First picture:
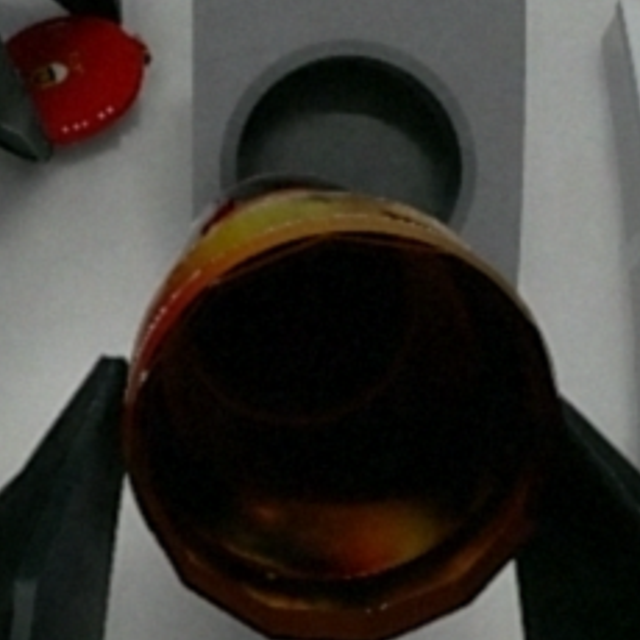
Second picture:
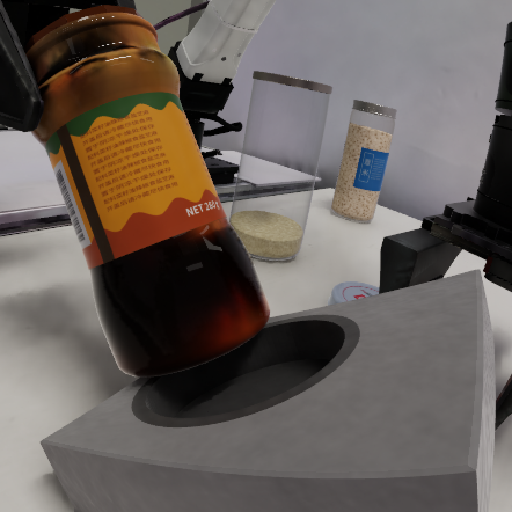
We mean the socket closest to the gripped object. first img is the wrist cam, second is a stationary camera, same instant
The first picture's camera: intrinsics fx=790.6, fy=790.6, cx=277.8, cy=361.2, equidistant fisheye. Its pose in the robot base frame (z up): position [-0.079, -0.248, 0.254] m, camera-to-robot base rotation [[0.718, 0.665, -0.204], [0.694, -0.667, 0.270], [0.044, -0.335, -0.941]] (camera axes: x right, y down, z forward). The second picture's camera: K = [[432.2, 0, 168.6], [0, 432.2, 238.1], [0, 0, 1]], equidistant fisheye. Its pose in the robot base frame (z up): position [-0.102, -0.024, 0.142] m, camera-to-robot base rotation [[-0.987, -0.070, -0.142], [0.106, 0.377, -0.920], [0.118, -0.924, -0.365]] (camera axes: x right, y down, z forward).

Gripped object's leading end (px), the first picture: [287, 280]
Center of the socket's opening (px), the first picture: [351, 168]
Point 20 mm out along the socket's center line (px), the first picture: [362, 170]
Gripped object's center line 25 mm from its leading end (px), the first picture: [293, 297]
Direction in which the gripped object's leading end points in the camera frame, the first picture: [-0.05, -0.27, 0.96]
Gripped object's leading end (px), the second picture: [197, 345]
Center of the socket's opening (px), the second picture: [243, 363]
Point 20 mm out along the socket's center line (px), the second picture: [223, 308]
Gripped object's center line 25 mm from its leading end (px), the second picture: [175, 289]
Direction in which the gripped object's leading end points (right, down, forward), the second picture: [0.36, 0.93, -0.02]
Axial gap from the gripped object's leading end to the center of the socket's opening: 2 mm
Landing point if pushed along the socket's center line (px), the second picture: [198, 349]
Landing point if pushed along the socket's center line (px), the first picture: [287, 280]
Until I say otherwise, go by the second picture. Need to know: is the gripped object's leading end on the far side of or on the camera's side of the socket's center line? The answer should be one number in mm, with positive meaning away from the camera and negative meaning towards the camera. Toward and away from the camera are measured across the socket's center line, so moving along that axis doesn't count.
36
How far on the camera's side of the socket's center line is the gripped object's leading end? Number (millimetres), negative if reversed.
-36
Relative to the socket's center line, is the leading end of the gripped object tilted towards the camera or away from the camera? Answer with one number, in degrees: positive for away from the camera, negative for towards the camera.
-1
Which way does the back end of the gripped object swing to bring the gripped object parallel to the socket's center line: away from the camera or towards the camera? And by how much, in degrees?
1 deg towards
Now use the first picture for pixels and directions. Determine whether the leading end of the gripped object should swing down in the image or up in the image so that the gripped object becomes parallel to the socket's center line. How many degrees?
1 deg down
